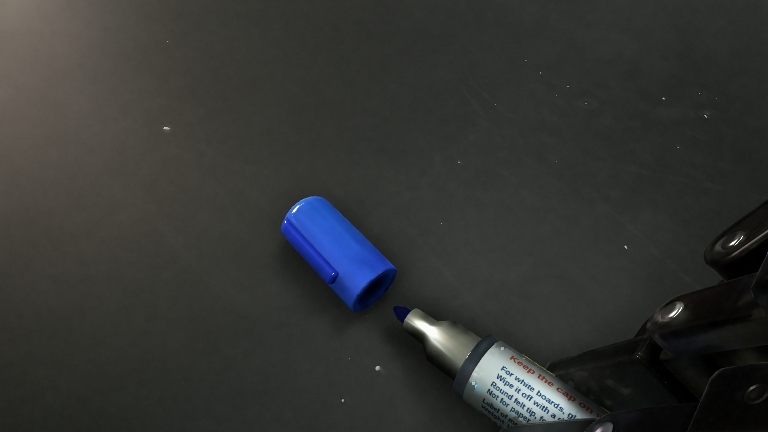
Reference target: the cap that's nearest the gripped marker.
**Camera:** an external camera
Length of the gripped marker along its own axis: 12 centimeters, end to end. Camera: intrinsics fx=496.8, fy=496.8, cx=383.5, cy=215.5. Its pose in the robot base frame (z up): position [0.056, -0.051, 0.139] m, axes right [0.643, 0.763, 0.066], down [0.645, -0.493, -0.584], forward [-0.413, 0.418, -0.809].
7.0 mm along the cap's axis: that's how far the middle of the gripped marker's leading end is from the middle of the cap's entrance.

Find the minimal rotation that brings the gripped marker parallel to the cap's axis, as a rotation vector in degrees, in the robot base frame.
[0, 12, -6]

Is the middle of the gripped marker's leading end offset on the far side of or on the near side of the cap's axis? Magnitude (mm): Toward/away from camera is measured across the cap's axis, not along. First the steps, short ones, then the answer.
Leading end at (394, 307), cap at (375, 290)
Gap along the axis ≈ 7.0 mm
Pushed straight in, it lands at (377, 290)
Its miss has a component of 2.4 px to the far side
Scale that way ≈ 1.07 px/mm
Offset = 2.4 / 1.07 = 2.2 mm
Answer: Far side, 2.2 mm

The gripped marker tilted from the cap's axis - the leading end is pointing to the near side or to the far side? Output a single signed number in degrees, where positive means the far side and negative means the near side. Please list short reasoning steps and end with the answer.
If it were straight, the gripped marker would be seen about 75° from end-on
It's seen about 66° from end-on
Its tail end leans 75 - 66 = 9° to the near side, so its leading end points to the far side
Answer: +9

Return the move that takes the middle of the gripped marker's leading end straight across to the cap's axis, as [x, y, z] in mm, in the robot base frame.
[0.0, -1.2, 1.9]

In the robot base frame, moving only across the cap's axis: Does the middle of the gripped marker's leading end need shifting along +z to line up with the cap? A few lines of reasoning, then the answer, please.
Move right ≈ -0.4 mm, along [-0.03, 0.93, 0.36]
Move to the far side ≈ -2.2 mm, along [-0.01, 0.36, -0.93]
z: -0.4 × 0.36 + -2.2 × -0.93 = 1.9 mm
Answer: Yes

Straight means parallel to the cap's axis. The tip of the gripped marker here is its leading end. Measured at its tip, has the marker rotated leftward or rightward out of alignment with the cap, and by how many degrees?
Leftward, 10°

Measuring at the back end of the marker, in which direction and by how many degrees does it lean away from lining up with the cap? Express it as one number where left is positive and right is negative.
-10°
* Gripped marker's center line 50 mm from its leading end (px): (552, 419)
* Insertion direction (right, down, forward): [-0.67, -0.63, 0.40]
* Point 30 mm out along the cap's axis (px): (450, 367)
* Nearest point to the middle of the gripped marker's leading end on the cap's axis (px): (391, 307)
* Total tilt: 14°
